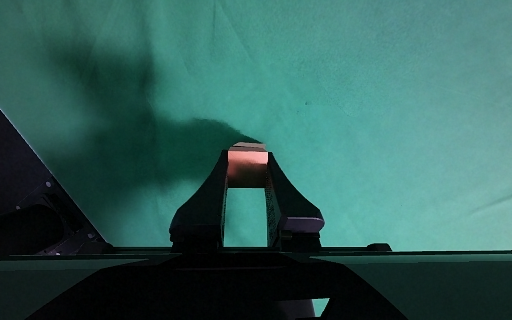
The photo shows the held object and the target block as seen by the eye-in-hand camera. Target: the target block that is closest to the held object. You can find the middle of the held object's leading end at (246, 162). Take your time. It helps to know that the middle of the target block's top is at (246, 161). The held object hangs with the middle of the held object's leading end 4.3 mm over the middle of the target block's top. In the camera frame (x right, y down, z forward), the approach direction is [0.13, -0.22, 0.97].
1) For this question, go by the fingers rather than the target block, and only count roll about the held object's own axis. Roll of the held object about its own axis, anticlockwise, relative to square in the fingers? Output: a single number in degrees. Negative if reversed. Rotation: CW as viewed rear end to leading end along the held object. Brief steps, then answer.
Across its leading end, its midline runs from (230, 162) to (262, 162)
Square in the fingers, that would run from (230, 161) to (261, 163)
So it's rolled about 1° anticlockwise
=> +1
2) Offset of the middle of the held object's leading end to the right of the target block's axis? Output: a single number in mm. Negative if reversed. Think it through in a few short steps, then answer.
Leading end at (246, 162), target block at (246, 161)
Gap along the axis ≈ 4.3 mm
Pushed straight on, it lands at (247, 161)
Its miss has a component of 0.1 px to the right
Scale that way ≈ 1.0 px/mm
Offset = 0.1 / 1.0 = 0.1 mm
=> +0.1
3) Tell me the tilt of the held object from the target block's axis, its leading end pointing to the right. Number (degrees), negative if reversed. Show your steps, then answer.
Leading end at (246, 162)
20 mm back along its center line: (247, 167)
If it were straight, that would be at (241, 168)
The difference has a component of 5.4 px to the right
At about 1.17 px/mm, that's 5.4 / 1.17 = 4.6 mm
Its rear end leans asin(4.6 / 20) = 13° that way, so its leading end points to the left
=> -13
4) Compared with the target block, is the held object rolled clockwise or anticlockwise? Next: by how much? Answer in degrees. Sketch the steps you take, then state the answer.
Across its leading end, its midline runs from (230, 162) to (262, 162)
Matched to the target block, that would run from (230, 161) to (261, 163)
So it's rolled about 1° anticlockwise
=> 1° anticlockwise
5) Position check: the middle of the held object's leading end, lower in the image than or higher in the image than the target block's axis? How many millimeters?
0.0 mm
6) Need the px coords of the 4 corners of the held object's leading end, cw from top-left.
(230, 146), (262, 147), (261, 177), (229, 177)
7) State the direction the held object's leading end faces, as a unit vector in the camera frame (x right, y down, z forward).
[-0.10, -0.19, 0.98]
